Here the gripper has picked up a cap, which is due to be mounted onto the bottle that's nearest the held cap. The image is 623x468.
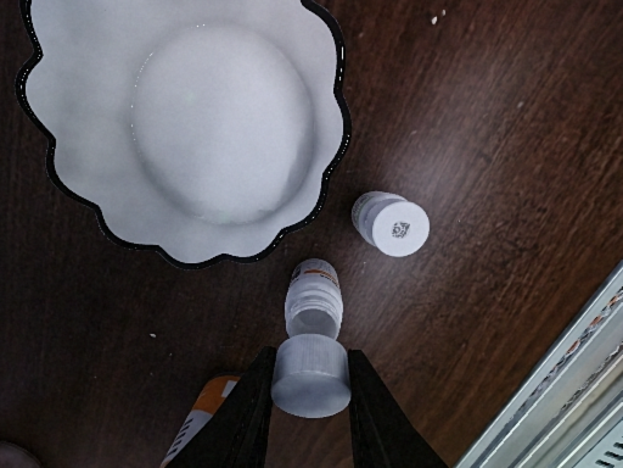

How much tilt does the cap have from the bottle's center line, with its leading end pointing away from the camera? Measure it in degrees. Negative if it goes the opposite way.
-12
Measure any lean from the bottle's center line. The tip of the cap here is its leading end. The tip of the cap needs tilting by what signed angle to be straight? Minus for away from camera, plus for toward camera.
-12°
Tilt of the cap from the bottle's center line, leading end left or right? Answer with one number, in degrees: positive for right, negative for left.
0
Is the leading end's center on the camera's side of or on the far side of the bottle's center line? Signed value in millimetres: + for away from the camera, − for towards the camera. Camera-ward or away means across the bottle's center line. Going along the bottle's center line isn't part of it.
3.0
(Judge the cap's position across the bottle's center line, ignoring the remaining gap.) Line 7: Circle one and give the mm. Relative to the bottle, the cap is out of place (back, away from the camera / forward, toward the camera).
Back, away from the camera, 3.0 mm
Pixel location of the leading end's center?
(311, 357)
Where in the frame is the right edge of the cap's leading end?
(347, 359)
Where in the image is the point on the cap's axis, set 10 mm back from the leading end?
(311, 382)
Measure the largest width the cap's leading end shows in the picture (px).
71 px
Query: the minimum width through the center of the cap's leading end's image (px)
46 px
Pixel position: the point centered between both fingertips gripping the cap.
(311, 359)
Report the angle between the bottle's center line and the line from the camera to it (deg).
38°
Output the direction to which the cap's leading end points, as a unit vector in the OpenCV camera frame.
[0.03, -0.44, 0.90]
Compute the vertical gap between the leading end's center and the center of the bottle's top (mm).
13.8 mm
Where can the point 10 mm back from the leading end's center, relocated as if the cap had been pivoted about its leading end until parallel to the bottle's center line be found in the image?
(311, 378)
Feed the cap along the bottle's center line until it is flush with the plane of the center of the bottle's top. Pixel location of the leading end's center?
(312, 334)
